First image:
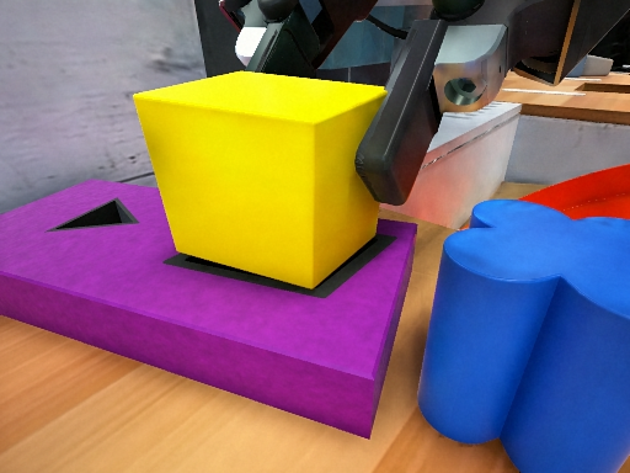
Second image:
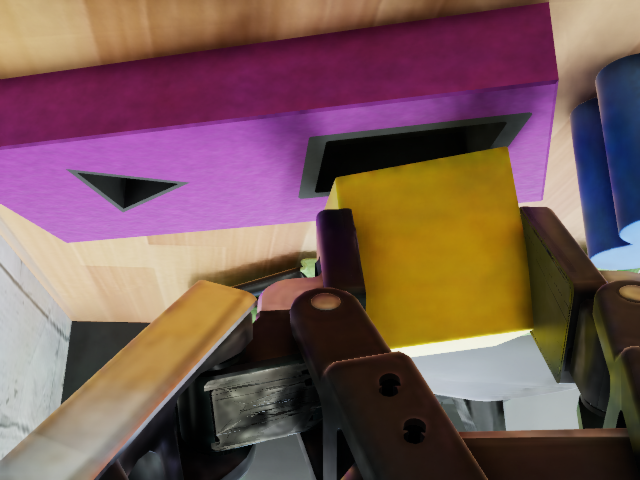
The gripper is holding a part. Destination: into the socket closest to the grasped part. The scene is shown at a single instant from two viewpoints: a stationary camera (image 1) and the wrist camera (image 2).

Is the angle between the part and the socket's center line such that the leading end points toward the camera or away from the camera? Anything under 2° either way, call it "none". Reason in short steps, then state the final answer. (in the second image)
If it were straight, the part would be seen about 67° from end-on
It's seen about 72° from end-on
Its back end leans 72 - 67 = 5° away from the camera, so its leading end points toward the camera
=> Toward

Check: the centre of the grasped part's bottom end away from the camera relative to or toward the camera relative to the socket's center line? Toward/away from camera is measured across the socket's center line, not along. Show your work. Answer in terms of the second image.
The second image: leading end at [406, 182], socket at [401, 160]
The first image: leading end at [279, 243], socket at [284, 249]
Let g be the gap along the axis, d the offset away from the second image's camera, and s the offset to the right in the second image
s ≈ 0.9 mm
In the second image it looks 5.4 mm out along the axis: 0.91 g + 0.42 d = 5.4
In the first image it looks 1.8 mm out along the axis: 0.86 g - 0.43 d - 0.28 s = 1.8
Solving: g = 4.2 mm, d = 3.7 mm
=> Away
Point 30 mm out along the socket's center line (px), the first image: [276, 147]
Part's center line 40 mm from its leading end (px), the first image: [271, 92]
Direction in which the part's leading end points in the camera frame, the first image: [-0.02, 0.80, 0.60]
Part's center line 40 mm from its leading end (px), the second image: [431, 347]
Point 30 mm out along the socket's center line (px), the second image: [407, 281]
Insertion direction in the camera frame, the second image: [-0.01, -0.94, 0.33]
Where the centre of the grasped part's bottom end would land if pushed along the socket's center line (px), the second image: [405, 166]
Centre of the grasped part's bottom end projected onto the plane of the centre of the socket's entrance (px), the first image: [280, 256]

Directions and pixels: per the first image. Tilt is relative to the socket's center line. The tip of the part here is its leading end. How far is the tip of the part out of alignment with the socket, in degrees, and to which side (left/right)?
2 degrees, left

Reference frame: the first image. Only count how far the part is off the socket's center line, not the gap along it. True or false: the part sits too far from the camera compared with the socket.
False
